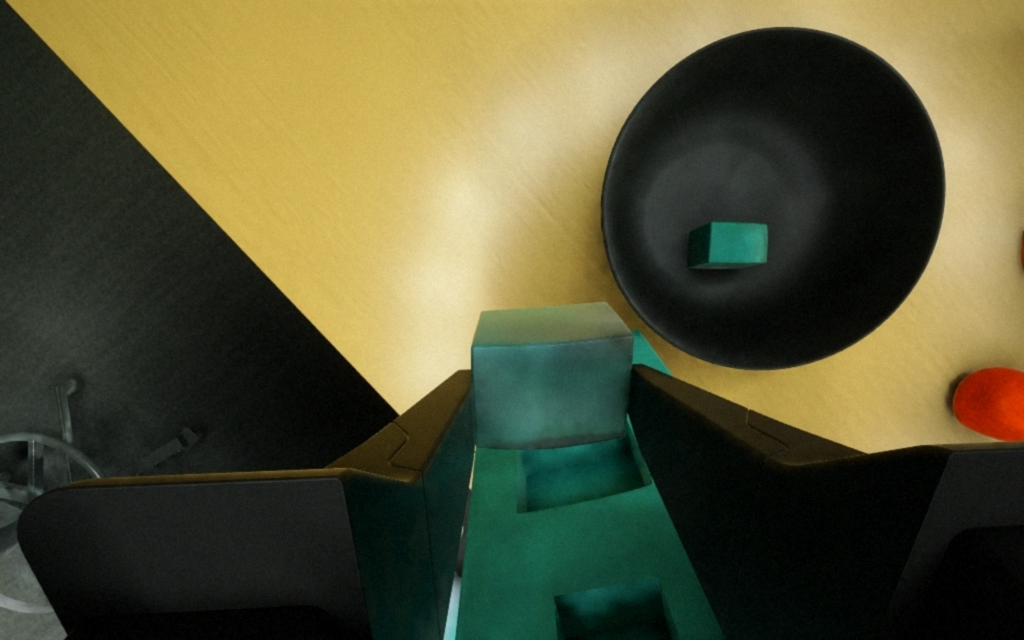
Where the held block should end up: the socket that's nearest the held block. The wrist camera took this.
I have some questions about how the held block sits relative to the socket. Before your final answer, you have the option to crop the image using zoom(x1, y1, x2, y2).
zoom(350, 120, 870, 640)
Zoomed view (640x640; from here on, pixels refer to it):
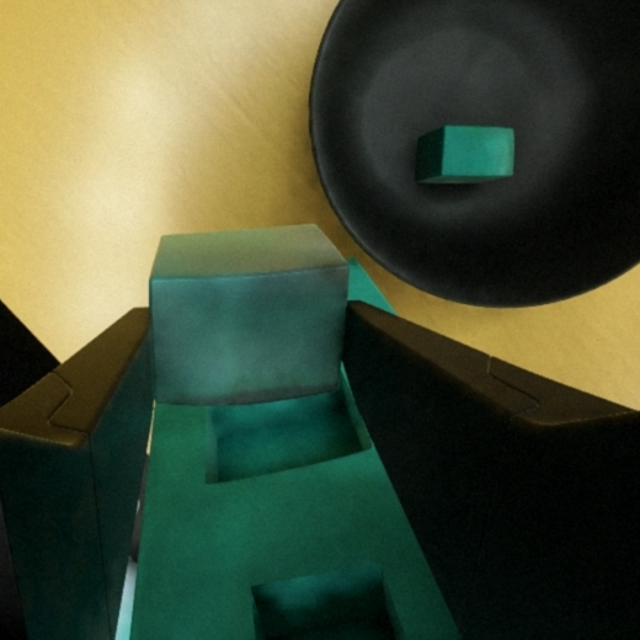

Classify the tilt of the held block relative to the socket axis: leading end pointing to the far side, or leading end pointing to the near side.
Near side

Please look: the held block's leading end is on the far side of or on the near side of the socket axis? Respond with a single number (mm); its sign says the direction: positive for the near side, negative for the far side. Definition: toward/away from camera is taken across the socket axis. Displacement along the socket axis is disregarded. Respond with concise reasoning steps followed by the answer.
Leading end at (241, 366), socket at (279, 420)
Gap along the axis ≈ 35.4 mm
Pushed straight in, it lands at (269, 478)
Its miss has a component of 54.6 px to the near side
Scale that way ≈ 2.58 px/mm
Offset = 54.6 / 2.58 = 21.2 mm
Answer: 21.2

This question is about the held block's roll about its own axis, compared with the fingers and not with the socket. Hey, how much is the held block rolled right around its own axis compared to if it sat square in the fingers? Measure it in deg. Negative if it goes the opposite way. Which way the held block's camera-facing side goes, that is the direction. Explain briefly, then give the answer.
Across its leading end, its midline runs from (160, 369) to (323, 362)
Square in the fingers, that would run from (160, 370) to (323, 362)
So it's rolled about 1° left
Answer: -1

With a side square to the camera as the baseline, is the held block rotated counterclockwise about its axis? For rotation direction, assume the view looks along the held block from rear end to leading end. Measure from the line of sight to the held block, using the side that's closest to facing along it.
Yes

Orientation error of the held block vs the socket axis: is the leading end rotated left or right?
Left

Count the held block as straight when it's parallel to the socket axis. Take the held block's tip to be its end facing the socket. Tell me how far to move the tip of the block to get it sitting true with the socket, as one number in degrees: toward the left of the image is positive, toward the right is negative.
-12°

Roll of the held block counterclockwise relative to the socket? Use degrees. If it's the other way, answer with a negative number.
1
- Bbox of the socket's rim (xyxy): [203, 367, 377, 486]
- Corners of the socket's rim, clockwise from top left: (203, 395), (339, 367), (377, 452), (205, 486)
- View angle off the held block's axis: 59 degrees
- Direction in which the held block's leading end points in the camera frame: [0.04, 0.95, 0.31]
